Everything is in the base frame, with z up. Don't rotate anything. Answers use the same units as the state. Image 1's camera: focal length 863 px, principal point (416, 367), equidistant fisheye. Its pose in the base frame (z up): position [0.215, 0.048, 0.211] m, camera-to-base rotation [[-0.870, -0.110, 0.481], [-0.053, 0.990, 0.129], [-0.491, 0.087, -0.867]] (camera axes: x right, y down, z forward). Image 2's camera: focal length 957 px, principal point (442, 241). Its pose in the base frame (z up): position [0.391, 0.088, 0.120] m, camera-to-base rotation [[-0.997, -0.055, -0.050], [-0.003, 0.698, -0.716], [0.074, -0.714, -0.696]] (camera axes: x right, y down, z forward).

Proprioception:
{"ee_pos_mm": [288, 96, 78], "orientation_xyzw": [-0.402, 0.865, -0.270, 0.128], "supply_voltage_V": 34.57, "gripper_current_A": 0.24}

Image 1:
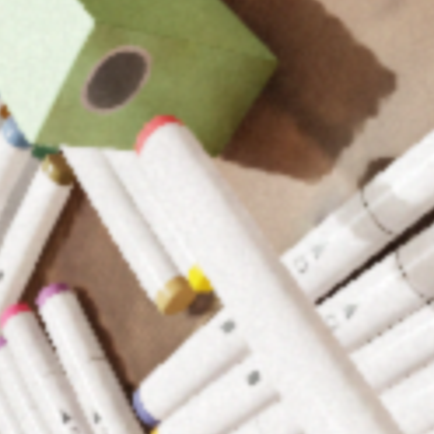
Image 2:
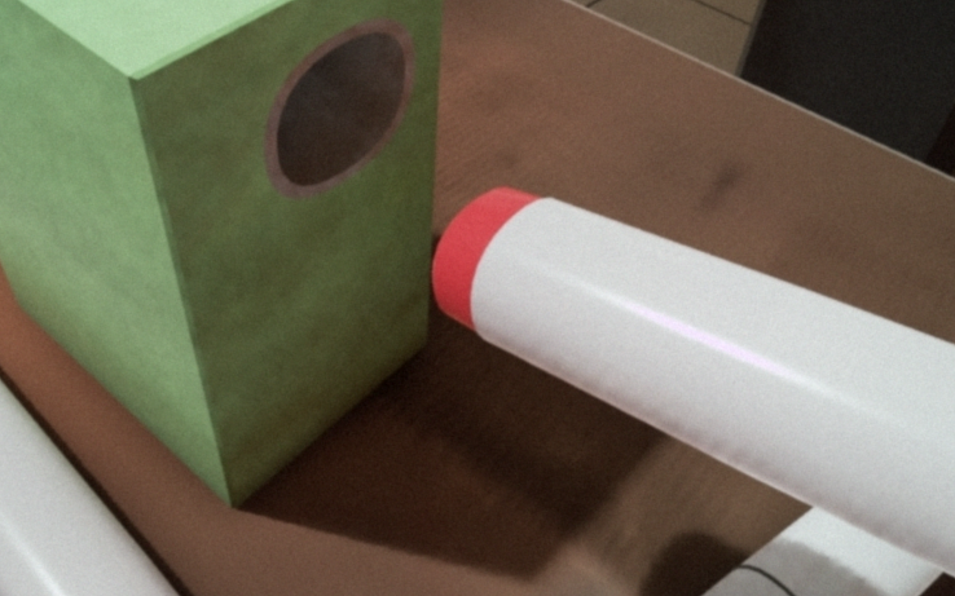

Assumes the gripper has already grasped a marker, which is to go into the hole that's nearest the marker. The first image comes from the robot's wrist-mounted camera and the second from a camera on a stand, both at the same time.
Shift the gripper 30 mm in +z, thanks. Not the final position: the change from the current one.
[0, 0, 30]

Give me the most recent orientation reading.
[-0.402, 0.865, -0.270, 0.128]

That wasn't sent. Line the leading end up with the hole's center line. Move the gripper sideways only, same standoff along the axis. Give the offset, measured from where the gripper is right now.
[-2, -2, 4]
